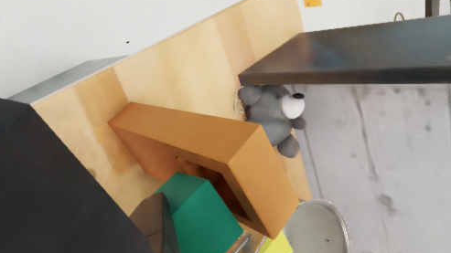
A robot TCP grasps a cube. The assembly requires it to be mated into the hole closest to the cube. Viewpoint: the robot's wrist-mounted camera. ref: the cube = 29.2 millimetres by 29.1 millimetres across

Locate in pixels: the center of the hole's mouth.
(211, 187)

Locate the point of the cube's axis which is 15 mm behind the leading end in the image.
(185, 222)

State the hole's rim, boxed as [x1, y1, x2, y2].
[175, 155, 251, 222]

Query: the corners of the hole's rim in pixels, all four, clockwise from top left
(175, 155), (221, 173), (251, 222), (204, 198)

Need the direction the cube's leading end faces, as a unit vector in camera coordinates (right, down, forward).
[0.72, -0.59, 0.36]

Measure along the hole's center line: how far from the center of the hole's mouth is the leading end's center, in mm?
3.0 mm

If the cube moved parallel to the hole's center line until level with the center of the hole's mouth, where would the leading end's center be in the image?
(212, 194)

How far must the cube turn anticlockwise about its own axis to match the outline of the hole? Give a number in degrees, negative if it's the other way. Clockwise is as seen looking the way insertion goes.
-13

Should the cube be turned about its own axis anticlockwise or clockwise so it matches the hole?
clockwise

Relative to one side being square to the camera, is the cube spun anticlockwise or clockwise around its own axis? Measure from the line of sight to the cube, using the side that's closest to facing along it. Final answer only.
clockwise

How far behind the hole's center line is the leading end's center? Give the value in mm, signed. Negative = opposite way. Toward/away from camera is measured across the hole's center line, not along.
6.7

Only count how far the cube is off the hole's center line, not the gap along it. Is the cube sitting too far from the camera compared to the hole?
Yes

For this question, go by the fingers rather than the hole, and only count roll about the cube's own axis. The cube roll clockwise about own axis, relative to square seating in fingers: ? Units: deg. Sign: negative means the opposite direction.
-10

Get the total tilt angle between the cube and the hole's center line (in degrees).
4
